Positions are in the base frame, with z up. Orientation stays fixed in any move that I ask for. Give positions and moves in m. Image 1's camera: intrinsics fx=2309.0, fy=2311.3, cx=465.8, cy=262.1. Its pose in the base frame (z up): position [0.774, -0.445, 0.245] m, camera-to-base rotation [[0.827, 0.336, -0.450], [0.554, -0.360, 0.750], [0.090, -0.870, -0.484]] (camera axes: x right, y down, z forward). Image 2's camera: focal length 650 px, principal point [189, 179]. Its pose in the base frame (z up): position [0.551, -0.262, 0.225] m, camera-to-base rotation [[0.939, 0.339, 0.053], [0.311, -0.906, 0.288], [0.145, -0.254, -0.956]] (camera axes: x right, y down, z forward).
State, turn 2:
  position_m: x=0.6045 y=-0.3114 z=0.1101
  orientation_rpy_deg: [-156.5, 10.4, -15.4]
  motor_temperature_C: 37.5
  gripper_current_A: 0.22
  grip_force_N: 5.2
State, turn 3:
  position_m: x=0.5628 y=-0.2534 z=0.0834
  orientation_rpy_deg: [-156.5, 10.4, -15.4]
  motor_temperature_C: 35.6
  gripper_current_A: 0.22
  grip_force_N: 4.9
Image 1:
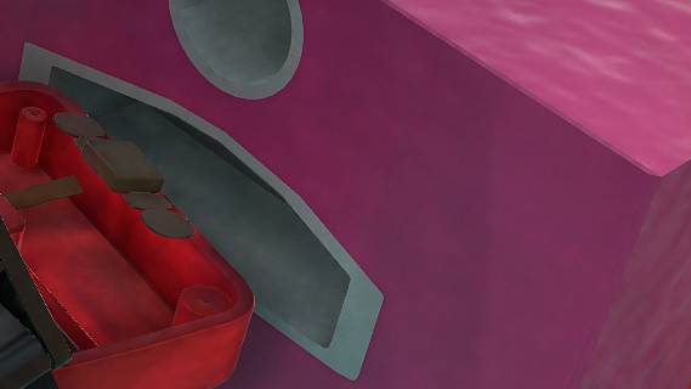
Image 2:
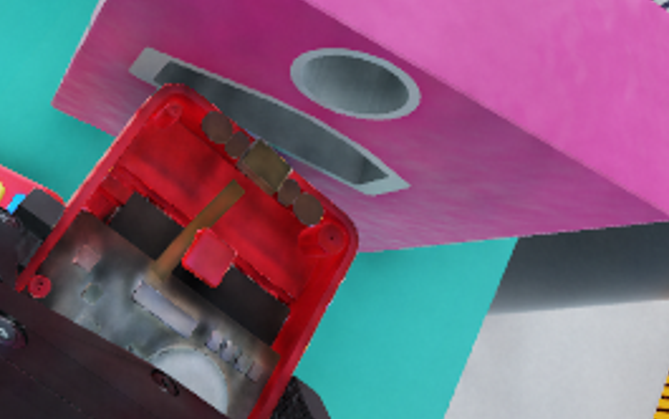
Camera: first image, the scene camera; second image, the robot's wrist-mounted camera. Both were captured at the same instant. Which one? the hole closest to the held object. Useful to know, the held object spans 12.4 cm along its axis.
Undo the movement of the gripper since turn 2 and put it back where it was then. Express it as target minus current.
x=0.0417 y=-0.0580 z=0.0267
